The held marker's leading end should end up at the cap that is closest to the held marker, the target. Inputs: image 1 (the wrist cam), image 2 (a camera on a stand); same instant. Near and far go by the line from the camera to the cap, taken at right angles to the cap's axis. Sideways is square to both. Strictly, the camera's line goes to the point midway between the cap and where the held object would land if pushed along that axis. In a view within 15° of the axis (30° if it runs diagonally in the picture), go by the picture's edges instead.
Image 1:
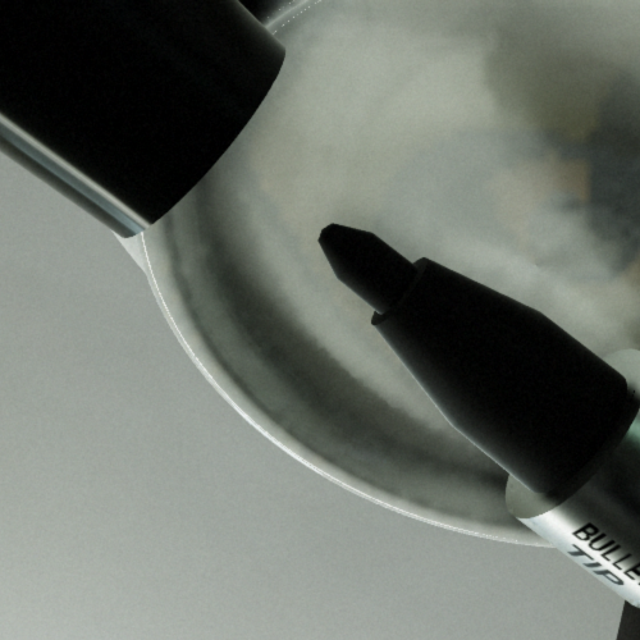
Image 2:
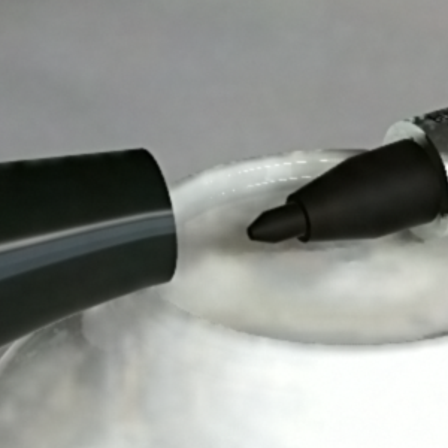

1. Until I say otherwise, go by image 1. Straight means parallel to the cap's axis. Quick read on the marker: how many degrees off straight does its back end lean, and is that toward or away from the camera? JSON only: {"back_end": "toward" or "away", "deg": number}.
{"back_end": "toward", "deg": 6.7}

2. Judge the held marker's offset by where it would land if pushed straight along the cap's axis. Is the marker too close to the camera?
No.
